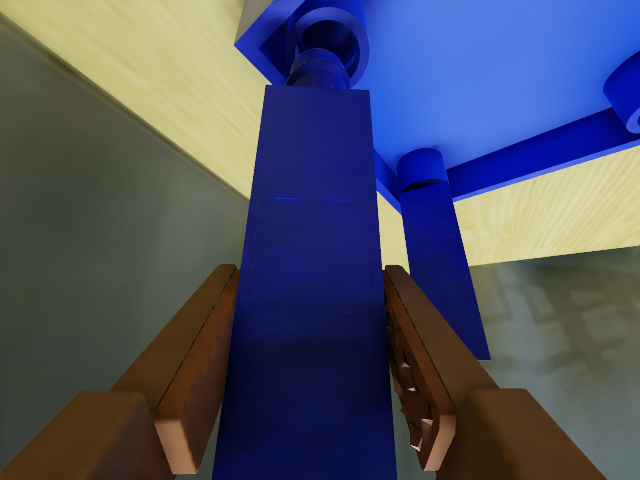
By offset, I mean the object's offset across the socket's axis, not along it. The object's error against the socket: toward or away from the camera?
Away
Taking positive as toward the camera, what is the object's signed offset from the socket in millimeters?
-1 mm
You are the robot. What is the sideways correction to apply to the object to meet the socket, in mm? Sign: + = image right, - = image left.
+4 mm
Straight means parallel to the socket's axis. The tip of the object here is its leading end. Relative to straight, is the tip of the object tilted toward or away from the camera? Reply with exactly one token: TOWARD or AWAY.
TOWARD
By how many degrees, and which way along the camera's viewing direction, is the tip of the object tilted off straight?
3° toward the camera
